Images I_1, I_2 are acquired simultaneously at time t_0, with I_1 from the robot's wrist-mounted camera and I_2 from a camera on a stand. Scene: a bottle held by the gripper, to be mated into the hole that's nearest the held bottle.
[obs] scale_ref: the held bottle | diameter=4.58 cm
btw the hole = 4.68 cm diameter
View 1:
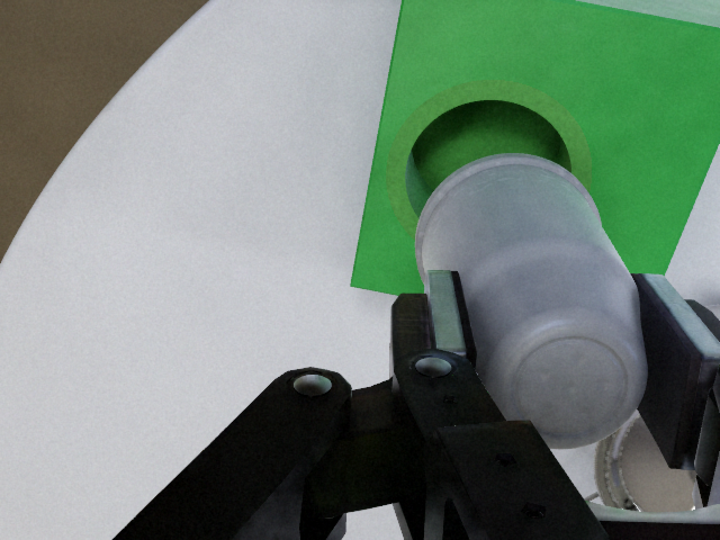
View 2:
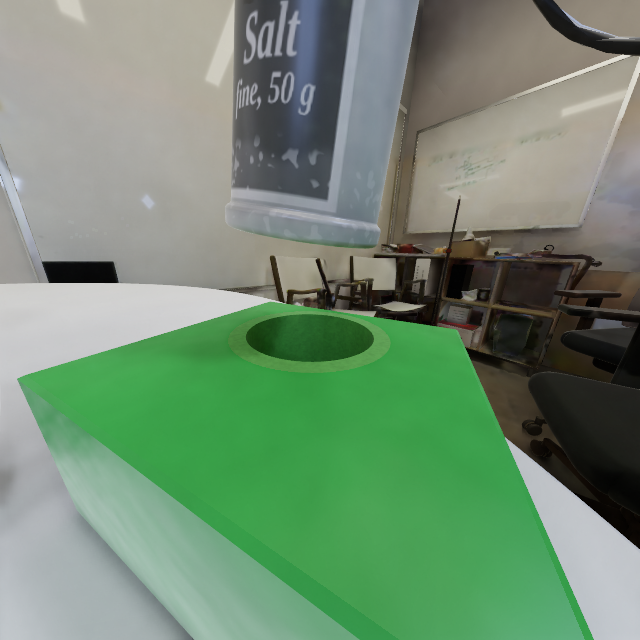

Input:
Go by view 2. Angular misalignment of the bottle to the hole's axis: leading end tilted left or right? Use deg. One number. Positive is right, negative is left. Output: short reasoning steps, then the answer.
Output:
Leading end at (304, 235)
30 mm back along its center line: (317, 112)
If it were straight, that would be at (305, 118)
The difference has a component of 11.7 px right
At about 3.76 px/mm, that's 11.7 / 3.76 = 3.1 mm
Its rear end leans asin(3.1 / 30) = 6° that way, so its leading end points left
Answer: -6
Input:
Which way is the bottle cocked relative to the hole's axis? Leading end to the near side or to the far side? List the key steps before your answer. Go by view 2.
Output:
If it were straight, the bottle would be seen about 94° from end-on
It's seen about 86° from end-on
Its rear end leans 94 - 86 = 8° to the near side, so its leading end points to the far side
Answer: Far side
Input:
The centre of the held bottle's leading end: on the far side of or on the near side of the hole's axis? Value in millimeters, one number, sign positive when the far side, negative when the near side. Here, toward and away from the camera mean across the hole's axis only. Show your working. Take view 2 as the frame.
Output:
View 2: leading end at (304, 235), hole at (310, 331)
View 1: leading end at (506, 241), hole at (487, 179)
Let g be the gap along the axis, d the offset away from view 2's camera, and s the offset to the right in view 2
s ≈ -2.7 mm
In view 2 it looks 30.4 mm out along the axis: 0.93 g + 0.36 d + 0.01 s = 30.4
In view 1 it looks 3.7 mm across the axis (right is positive): -0.98 d - 0.19 s = 3.7
Solving: g = 34.0 mm, d = -3.3 mm
Answer: -3.3
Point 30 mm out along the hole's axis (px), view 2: (312, 248)
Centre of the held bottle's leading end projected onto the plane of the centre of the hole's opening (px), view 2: (303, 334)
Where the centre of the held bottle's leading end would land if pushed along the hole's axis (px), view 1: (500, 184)
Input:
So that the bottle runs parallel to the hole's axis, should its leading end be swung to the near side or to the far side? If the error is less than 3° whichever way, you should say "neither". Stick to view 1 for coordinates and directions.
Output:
Near side
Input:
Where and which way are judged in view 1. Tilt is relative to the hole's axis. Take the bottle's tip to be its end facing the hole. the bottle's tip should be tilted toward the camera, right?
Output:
yes
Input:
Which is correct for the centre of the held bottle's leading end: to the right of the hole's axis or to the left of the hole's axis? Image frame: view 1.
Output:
Right
